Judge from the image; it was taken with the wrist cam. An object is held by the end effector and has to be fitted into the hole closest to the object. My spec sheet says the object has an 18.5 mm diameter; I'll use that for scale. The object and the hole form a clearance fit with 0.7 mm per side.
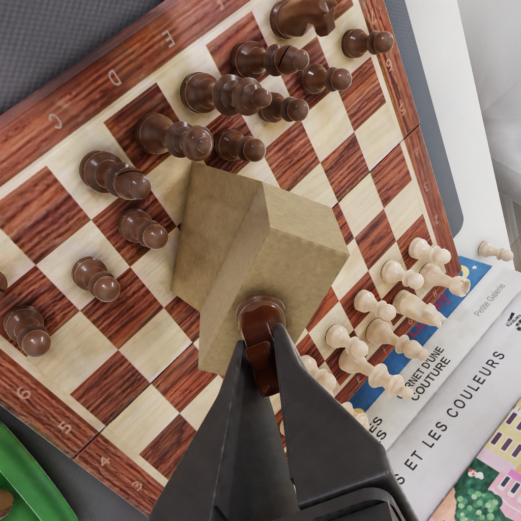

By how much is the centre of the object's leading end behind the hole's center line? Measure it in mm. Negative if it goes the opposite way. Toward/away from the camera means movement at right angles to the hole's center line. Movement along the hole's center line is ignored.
-8.7

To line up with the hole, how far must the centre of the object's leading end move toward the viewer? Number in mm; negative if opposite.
-8.7

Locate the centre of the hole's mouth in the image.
(262, 325)

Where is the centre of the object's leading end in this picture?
(260, 311)

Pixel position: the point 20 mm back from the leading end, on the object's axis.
(264, 348)

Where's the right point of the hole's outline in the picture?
(288, 322)

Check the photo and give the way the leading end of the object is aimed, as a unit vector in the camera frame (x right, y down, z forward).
[-0.07, -0.55, 0.83]

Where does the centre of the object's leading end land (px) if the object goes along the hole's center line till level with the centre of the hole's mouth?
(260, 307)
